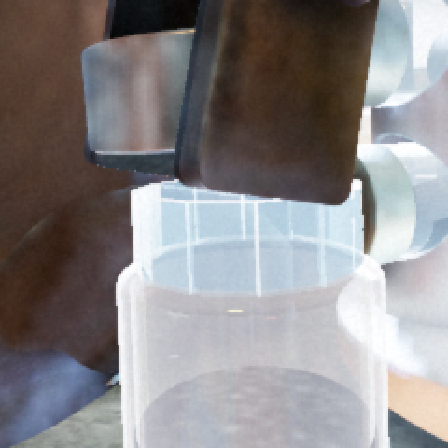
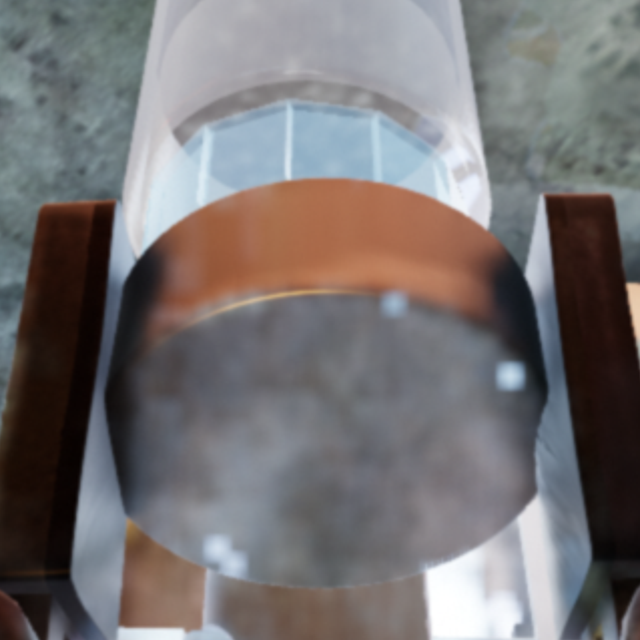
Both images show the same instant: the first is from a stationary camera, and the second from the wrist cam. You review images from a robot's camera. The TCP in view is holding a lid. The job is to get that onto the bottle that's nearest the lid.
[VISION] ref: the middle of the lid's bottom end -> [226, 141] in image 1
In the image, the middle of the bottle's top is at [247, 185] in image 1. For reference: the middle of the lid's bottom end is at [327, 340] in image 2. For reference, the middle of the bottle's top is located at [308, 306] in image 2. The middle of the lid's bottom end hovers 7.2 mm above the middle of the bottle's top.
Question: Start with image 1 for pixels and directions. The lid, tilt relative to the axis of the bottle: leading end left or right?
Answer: Right
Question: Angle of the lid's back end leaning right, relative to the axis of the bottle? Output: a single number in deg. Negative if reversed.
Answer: -1.8
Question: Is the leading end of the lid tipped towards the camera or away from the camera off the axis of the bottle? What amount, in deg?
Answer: Away, 0.8°
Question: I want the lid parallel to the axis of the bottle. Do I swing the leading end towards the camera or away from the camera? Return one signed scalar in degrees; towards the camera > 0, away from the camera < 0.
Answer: 0.8
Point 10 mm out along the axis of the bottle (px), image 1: [244, 123]
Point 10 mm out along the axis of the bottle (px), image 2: [307, 376]
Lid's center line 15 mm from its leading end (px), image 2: [328, 454]
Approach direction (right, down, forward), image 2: [-0.06, -0.67, 0.74]
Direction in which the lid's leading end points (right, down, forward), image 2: [-0.06, -0.65, 0.76]
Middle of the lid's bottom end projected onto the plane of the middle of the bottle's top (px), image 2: [327, 290]
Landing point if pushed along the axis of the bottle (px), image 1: [228, 186]
